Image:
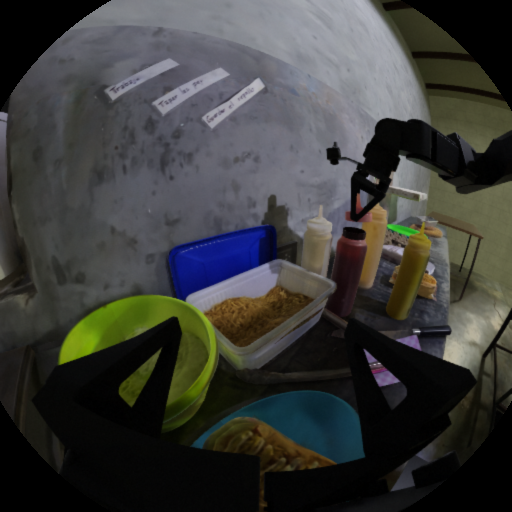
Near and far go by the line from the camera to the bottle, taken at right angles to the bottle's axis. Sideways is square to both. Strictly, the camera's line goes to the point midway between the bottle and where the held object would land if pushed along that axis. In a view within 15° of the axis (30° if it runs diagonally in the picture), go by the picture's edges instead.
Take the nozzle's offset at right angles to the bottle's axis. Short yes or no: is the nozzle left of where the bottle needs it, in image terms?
No
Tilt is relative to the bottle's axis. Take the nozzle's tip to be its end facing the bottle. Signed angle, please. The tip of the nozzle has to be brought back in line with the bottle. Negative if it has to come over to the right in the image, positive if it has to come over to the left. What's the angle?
6°
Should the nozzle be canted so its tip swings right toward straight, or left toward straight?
Left
